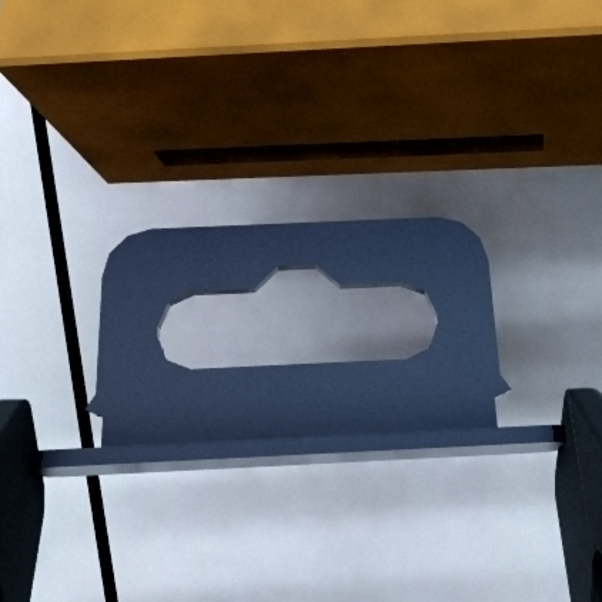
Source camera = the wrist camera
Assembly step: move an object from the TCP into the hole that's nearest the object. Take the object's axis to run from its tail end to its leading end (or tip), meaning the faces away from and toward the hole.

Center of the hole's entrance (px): [346, 150]
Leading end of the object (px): [295, 225]
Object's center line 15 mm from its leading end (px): [299, 365]
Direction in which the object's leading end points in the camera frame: [-0.05, -0.90, 0.43]
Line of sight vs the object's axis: 72.5°
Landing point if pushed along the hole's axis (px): [299, 148]
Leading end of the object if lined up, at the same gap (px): [344, 227]

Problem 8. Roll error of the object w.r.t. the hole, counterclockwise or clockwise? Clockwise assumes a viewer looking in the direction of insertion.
Clockwise

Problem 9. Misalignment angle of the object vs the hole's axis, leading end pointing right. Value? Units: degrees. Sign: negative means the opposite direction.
-3.8

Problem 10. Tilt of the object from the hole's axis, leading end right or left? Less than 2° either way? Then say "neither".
Left

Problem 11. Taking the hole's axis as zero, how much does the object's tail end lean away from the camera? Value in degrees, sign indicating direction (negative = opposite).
1.1
